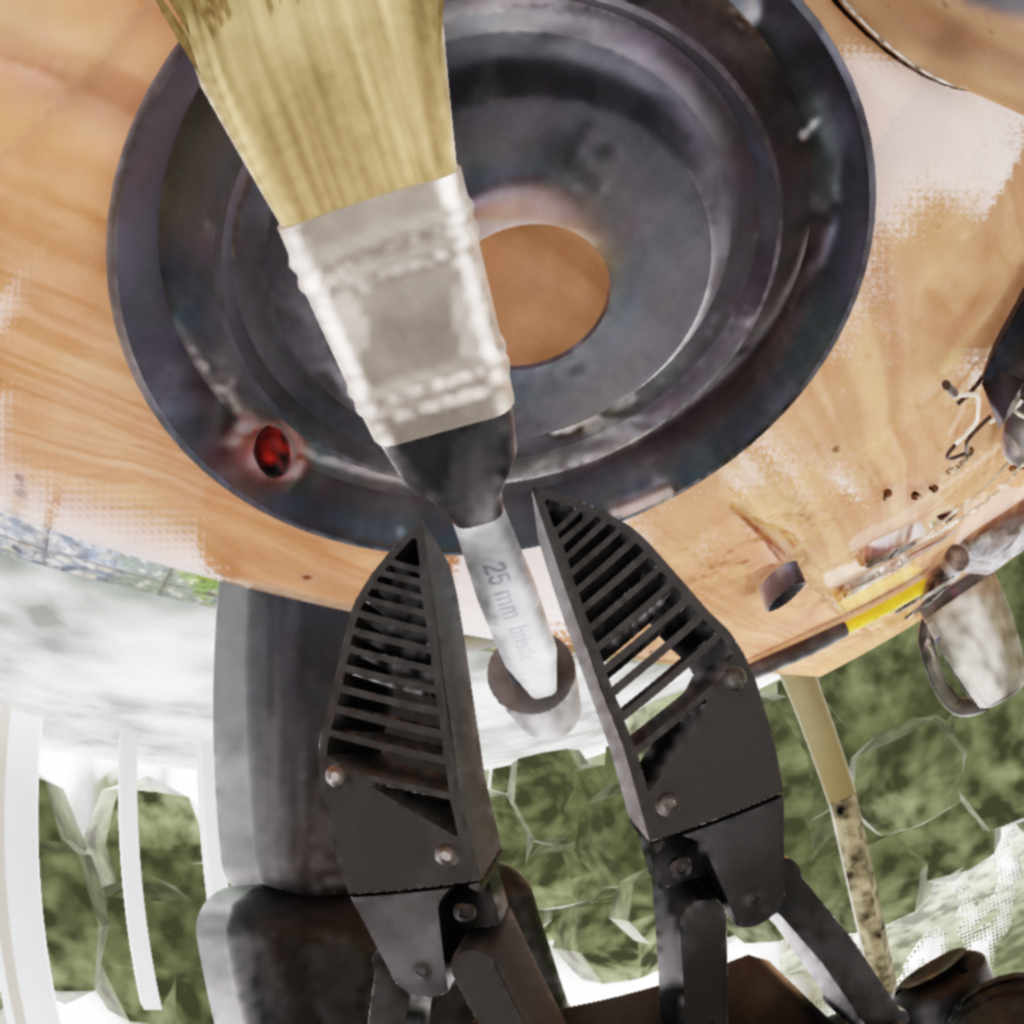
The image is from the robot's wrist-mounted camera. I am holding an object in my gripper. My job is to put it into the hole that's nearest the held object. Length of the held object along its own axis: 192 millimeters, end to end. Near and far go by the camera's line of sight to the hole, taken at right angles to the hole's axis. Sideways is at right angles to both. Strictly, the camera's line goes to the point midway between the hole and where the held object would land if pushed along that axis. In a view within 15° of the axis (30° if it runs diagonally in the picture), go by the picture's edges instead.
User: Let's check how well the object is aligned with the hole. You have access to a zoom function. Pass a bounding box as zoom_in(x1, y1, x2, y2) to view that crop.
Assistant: zoom_in(490, 610, 620, 740)
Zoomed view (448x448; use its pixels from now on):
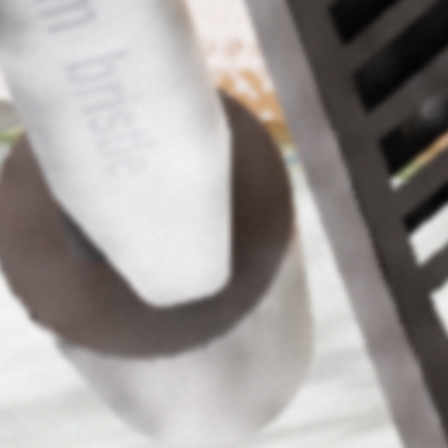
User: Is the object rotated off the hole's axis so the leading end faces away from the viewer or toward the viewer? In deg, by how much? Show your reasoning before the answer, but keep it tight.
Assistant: Leading end at (182, 271)
50 mm back along its center line: (95, 42)
If it were straight, that would be at (110, 107)
The difference has a component of 66.2 px away from the viewer
At about 13.07 px/mm, that's 66.2 / 13.07 = 5.1 mm
Its tail end leans asin(5.1 / 50) = 6° that way, so its leading end points toward the viewer
=> toward, 6°
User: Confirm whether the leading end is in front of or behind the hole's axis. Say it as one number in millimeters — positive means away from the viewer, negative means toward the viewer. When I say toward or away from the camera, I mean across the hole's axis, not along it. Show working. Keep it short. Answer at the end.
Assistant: Leading end at (182, 271), hole at (140, 211)
Gap along the axis ≈ 3.4 mm
Pushed straight in, it lands at (185, 279)
Its miss has a component of 81.2 px toward the viewer
Scale that way ≈ 9.66 px/mm
Offset = 81.2 / 9.66 = 8.4 mm
=> -8.4
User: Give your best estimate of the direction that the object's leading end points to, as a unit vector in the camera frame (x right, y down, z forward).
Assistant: [0.17, 0.62, 0.76]
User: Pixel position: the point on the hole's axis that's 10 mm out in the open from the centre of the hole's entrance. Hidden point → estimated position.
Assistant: (127, 183)
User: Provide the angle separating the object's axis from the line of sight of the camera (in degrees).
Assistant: 21°
